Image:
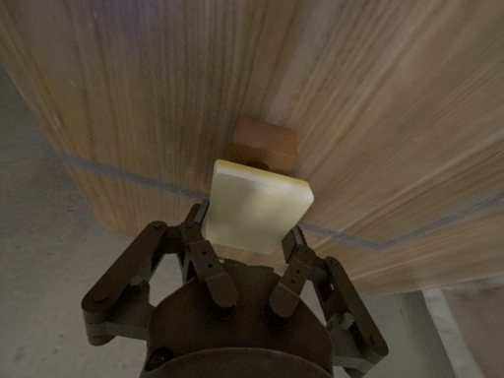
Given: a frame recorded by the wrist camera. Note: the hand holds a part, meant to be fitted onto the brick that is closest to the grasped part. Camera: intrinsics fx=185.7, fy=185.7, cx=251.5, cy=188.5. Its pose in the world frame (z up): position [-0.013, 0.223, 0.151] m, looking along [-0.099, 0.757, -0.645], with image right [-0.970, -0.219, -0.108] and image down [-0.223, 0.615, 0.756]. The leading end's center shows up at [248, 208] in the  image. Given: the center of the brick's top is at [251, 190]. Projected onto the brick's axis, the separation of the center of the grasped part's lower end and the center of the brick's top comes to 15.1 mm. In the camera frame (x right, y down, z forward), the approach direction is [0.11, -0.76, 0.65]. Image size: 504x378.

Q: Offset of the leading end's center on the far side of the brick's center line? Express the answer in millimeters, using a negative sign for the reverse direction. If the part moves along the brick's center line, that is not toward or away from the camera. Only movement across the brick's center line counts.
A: 8.6
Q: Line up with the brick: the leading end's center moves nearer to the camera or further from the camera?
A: Nearer
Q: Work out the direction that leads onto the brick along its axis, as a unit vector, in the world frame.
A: [0.00, 0.00, -1.00]
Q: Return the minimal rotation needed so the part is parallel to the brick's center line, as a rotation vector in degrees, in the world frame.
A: [-3, 0, 0]
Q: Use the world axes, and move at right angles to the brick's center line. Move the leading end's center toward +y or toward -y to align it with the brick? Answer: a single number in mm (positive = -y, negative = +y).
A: 8.6
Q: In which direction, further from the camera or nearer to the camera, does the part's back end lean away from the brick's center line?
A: Nearer
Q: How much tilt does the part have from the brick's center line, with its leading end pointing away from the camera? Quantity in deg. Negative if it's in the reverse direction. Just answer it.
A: 3
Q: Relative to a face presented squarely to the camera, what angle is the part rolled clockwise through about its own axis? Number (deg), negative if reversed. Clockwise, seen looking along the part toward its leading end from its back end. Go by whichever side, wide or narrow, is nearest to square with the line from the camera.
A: 9
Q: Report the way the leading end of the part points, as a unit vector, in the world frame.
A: [0.00, 0.04, -1.00]
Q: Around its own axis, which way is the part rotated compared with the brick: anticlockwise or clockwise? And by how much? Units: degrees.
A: Clockwise, 1°
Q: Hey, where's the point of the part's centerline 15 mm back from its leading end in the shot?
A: [246, 222]
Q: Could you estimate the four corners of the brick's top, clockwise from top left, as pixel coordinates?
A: [231, 140], [299, 157], [263, 221], [219, 212]
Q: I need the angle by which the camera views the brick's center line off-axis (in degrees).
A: 50°
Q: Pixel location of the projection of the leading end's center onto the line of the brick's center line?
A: [249, 203]
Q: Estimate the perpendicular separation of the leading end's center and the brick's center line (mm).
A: 8.6 mm
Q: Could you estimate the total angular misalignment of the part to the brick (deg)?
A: 3°
